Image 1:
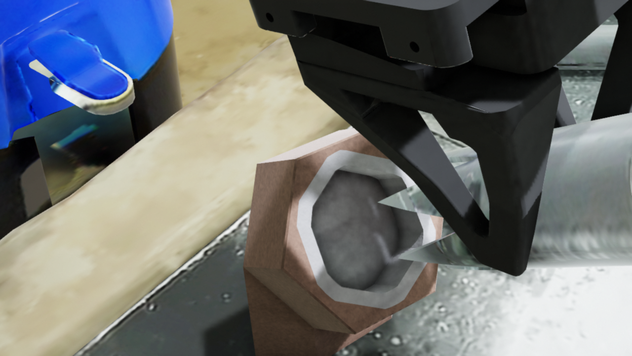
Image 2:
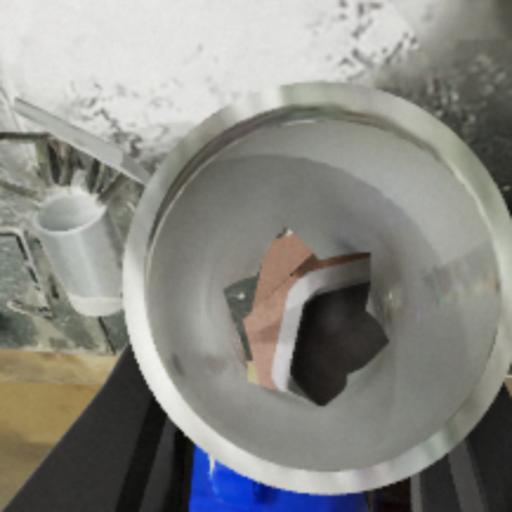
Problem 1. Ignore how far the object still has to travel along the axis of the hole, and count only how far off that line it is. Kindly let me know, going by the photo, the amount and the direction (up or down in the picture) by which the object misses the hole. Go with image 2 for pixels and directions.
Up, 7.5 mm

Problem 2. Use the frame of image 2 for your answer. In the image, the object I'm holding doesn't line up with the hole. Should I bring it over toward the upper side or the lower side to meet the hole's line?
lower

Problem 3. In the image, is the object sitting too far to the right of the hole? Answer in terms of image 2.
No

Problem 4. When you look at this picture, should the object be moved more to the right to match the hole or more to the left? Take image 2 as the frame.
right

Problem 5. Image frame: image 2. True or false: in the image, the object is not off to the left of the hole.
False

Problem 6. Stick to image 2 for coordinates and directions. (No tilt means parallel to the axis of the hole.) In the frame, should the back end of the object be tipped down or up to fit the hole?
up
